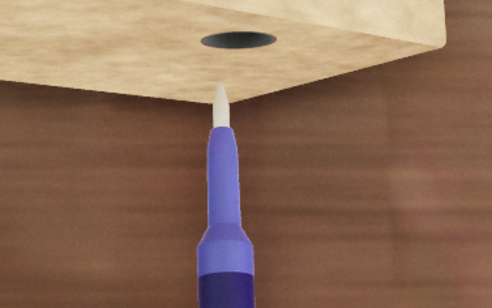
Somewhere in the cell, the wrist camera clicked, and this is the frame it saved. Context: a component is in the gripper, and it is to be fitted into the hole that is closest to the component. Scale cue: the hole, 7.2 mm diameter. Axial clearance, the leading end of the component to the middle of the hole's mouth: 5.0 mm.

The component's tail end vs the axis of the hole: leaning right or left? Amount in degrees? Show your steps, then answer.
Leading end at (220, 83)
20 mm back along its center line: (225, 278)
If it were straight, that would be at (225, 283)
The difference has a component of 0.5 px right
At about 10.41 px/mm, that's 0.5 / 10.41 = 0.0 mm
Its tail end leans asin(0.0 / 20) = 0° that way
Answer: 0 degrees
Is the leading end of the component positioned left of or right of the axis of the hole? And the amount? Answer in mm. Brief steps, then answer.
Leading end at (220, 83), hole at (238, 40)
Gap along the axis ≈ 5.0 mm
Pushed straight in, it lands at (219, 34)
Its miss has a component of 19.5 px left
Scale that way ≈ 9.72 px/mm
Offset = 19.5 / 9.72 = 2.0 mm
Answer: left, 2.0 mm
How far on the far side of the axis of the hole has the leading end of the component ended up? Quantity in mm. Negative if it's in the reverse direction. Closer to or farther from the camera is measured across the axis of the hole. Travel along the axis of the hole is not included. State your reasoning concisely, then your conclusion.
Leading end at (220, 83), hole at (238, 40)
Gap along the axis ≈ 5.0 mm
Pushed straight in, it lands at (219, 34)
Its miss has a component of 6.2 px towards the camera
Scale that way ≈ 2.3 px/mm
Offset = 6.2 / 2.3 = 2.7 mm
Answer: -2.7
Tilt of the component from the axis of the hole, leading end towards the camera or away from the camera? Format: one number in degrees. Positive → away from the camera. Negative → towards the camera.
11
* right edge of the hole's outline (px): (273, 39)
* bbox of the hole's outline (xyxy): [204, 32, 272, 48]
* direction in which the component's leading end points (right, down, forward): [-0.05, -0.93, 0.38]
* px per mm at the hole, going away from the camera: 2.3
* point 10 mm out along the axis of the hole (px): (241, 135)
